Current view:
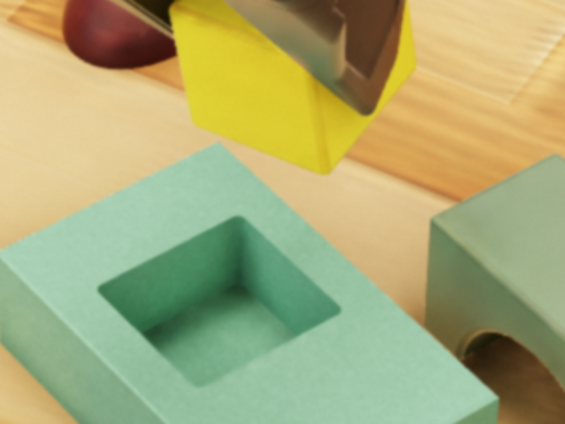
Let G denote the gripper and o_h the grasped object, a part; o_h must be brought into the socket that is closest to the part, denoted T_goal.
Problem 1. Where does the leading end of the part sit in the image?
(305, 98)

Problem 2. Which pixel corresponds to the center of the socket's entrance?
(219, 299)

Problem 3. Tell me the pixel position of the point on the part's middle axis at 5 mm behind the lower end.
(301, 77)

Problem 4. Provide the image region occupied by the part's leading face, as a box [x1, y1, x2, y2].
[189, 18, 420, 181]

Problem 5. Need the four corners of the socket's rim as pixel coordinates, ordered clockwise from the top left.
(93, 288), (239, 213), (344, 311), (197, 390)

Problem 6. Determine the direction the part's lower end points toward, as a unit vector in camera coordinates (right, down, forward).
[0.11, 0.68, 0.72]

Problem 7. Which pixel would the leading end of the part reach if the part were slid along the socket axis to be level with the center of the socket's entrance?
(301, 240)

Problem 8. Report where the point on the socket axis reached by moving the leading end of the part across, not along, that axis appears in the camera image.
(219, 156)

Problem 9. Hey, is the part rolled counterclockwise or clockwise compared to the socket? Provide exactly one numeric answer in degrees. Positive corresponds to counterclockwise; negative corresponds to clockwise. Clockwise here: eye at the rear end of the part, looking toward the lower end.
+19

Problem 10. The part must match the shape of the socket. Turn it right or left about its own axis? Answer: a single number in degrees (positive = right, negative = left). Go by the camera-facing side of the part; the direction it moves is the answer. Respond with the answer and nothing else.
-19

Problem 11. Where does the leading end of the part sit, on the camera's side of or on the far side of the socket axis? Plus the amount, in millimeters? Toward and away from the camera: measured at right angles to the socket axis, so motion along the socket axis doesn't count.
far side, 15.3 mm

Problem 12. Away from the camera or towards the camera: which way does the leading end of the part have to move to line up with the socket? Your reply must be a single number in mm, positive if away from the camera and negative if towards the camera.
-15.3

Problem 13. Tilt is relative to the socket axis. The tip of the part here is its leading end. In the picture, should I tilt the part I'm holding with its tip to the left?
Yes

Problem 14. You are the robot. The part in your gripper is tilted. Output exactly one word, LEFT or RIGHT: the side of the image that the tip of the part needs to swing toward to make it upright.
LEFT

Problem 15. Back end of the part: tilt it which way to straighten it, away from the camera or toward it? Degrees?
Away from the camera, 3°

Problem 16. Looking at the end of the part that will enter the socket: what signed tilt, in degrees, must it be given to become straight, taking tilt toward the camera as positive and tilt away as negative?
3°
